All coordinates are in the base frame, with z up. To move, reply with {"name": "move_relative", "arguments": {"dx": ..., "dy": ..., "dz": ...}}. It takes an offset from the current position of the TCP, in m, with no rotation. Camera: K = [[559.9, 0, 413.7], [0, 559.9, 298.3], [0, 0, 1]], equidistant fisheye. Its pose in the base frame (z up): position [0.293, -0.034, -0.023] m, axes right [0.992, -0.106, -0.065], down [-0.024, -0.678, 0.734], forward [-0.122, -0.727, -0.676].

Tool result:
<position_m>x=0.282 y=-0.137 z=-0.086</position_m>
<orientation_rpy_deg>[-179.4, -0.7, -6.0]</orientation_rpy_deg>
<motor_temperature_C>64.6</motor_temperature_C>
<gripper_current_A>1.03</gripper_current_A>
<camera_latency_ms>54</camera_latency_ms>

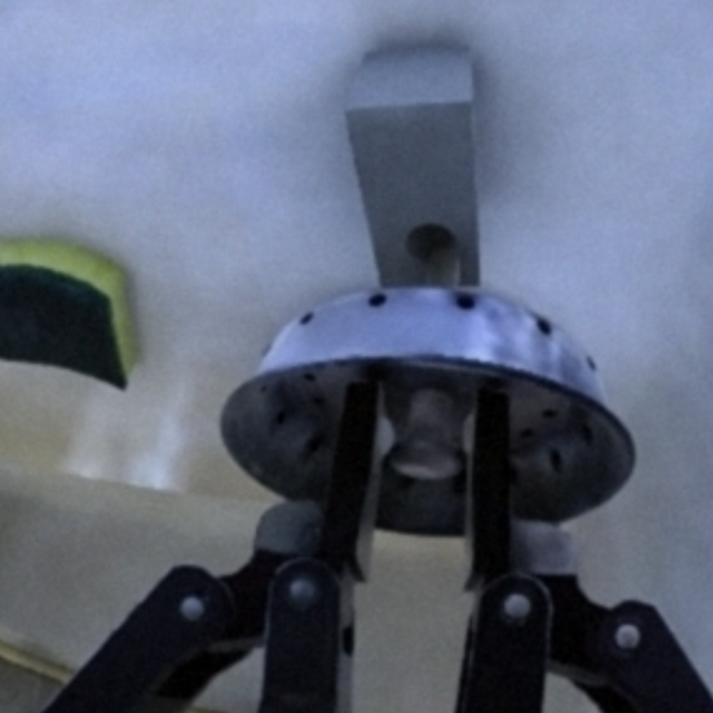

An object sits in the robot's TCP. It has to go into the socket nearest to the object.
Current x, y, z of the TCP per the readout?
x=0.282 y=-0.137 z=-0.086

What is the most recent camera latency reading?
54 ms

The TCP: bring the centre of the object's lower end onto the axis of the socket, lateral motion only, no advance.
{"name": "move_relative", "arguments": {"dx": -0.003, "dy": 0.002, "dz": 0.000}}
